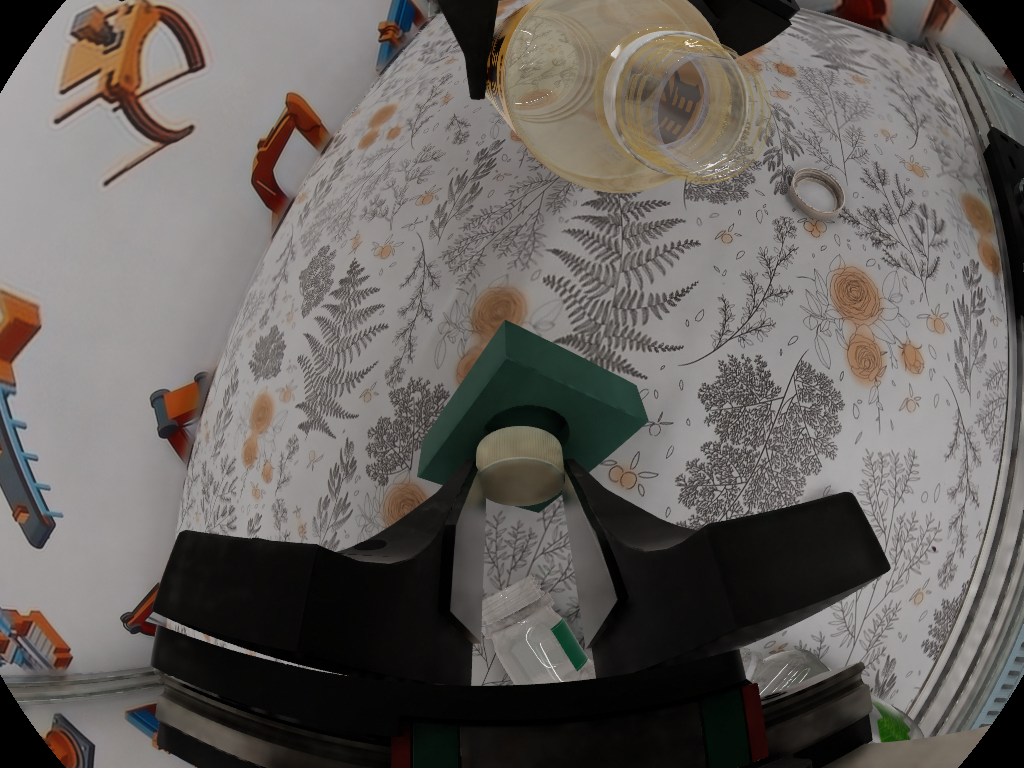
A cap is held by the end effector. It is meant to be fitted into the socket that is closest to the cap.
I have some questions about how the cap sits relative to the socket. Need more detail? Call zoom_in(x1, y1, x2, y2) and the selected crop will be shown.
zoom_in(420, 370, 580, 530)
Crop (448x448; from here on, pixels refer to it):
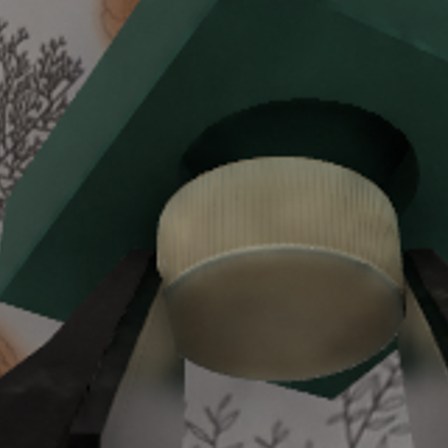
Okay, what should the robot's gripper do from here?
Move the cap 2.9 mm right and 4.2 mm toward the camera. Then slide it straight in.
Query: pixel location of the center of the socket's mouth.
(298,184)
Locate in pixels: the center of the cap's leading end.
(278,234)
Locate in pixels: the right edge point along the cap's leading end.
(397,228)
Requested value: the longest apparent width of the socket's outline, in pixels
244 px
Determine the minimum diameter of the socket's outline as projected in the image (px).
157 px
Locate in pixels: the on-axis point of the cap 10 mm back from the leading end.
(280,299)
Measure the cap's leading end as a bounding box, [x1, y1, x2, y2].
[158, 155, 396, 301]
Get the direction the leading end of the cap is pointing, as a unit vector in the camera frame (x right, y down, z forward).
[-0.01, -0.68, 0.73]
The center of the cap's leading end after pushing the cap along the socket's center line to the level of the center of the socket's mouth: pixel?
(276,206)
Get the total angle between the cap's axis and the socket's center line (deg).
1°
